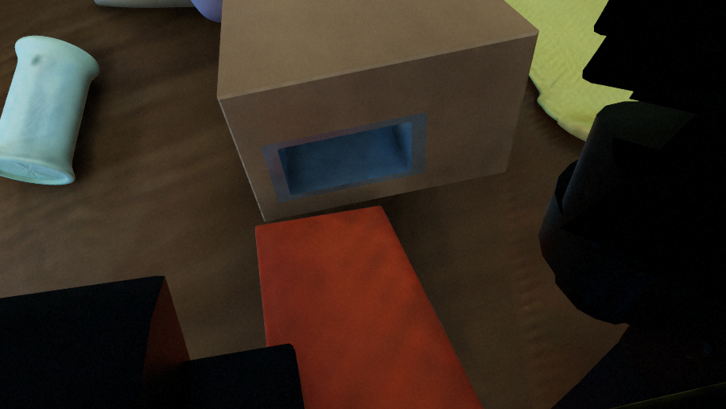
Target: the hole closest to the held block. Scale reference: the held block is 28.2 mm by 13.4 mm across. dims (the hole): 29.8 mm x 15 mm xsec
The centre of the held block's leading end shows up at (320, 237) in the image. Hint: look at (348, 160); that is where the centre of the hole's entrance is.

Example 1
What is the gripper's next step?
Swing the held block's tail end 5 deg left and 8 deg to the far side, pivoting on its leading end. Roll it 7 deg counterclockwise, as seen from its tail end. Move the held block 1.0 cm right and 1.0 cm to the near side. Then guide it straight in.
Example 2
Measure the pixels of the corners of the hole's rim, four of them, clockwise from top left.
(277, 149), (411, 121), (411, 170), (290, 195)
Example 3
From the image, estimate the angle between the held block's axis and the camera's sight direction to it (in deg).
44 deg
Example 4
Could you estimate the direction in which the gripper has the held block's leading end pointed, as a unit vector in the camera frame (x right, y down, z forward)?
[-0.20, -0.56, 0.80]
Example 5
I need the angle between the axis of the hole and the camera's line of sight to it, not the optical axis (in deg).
43 deg
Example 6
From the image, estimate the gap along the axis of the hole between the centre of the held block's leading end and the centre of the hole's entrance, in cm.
1.2 cm
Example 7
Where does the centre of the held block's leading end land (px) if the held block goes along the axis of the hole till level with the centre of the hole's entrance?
(313, 199)
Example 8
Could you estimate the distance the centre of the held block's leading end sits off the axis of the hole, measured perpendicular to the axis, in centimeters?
1.4 cm
